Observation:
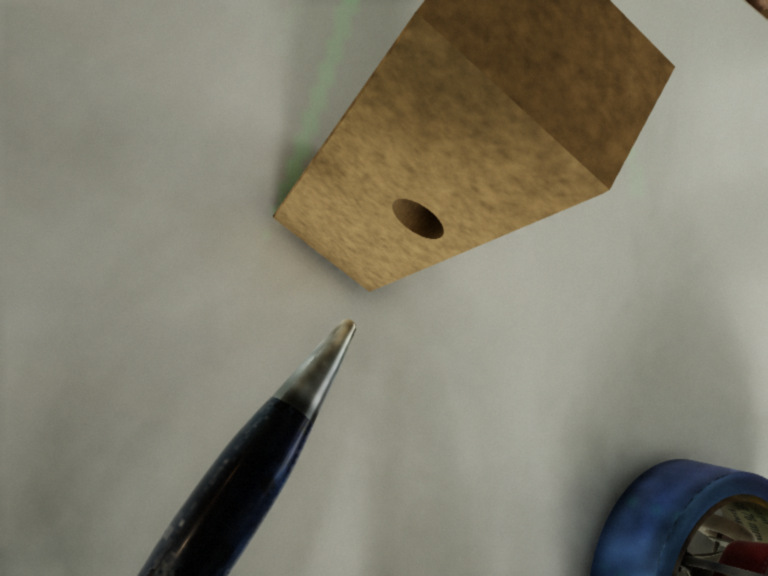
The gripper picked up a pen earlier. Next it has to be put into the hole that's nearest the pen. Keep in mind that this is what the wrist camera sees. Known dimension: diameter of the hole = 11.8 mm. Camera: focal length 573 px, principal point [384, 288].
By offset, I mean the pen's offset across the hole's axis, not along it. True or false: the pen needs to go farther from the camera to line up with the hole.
True
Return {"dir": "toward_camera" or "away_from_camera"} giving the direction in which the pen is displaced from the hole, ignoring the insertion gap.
{"dir": "toward_camera"}
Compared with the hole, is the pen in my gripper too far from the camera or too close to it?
It's too close to the camera.
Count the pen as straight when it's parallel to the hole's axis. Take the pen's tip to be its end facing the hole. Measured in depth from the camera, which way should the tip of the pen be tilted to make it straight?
Toward the camera
